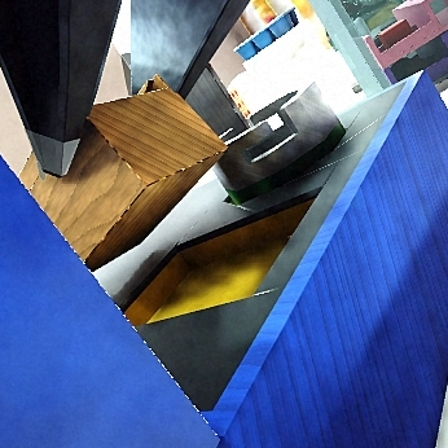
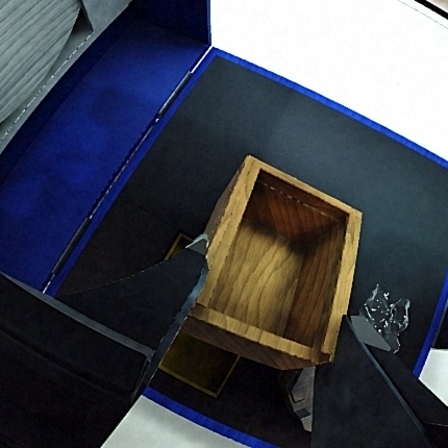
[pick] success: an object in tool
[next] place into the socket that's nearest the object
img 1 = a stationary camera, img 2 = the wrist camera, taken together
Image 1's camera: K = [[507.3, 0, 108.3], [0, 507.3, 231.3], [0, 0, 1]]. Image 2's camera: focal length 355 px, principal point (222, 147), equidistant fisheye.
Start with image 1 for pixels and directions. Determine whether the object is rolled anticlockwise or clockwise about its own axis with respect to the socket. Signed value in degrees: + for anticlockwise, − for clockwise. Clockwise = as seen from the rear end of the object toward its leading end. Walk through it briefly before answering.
Across its leading end, its midline runs from (103, 266) to (193, 165)
Matched to the socket, that would run from (108, 263) to (188, 167)
So it's rolled about 6° anticlockwise
Final answer: 6
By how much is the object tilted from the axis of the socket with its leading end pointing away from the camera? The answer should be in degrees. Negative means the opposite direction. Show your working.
If it were straight, the object would be seen about 81° from end-on
It's seen about 100° from end-on
Its rear end leans 100 - 81 = 19° further from the camera, so its leading end points nearer to the camera
Final answer: -19
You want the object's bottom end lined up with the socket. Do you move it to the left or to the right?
Right
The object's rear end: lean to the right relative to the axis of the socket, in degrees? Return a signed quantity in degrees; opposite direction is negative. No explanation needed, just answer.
-6
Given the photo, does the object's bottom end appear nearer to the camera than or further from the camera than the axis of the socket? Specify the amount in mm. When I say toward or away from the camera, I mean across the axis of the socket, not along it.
22.1 mm further
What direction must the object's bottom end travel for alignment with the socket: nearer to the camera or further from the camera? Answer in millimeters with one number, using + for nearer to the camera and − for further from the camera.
22.1
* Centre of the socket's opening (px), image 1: (202, 264)
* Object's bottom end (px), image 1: (143, 221)
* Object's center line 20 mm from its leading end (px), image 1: (103, 175)
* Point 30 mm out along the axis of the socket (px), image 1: (141, 175)
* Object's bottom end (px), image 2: (248, 283)
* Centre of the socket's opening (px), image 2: (197, 316)
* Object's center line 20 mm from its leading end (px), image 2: (270, 267)
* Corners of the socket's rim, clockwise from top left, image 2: (179, 229), (282, 282), (217, 401), (111, 342)
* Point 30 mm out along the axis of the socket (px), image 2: (194, 318)
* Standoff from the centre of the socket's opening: 16.1 mm
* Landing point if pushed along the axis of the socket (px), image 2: (244, 286)
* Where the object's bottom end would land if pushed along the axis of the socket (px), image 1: (171, 261)
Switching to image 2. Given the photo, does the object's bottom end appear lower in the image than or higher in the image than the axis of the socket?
Higher
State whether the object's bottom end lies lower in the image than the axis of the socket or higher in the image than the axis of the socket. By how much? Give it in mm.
12.8 mm higher
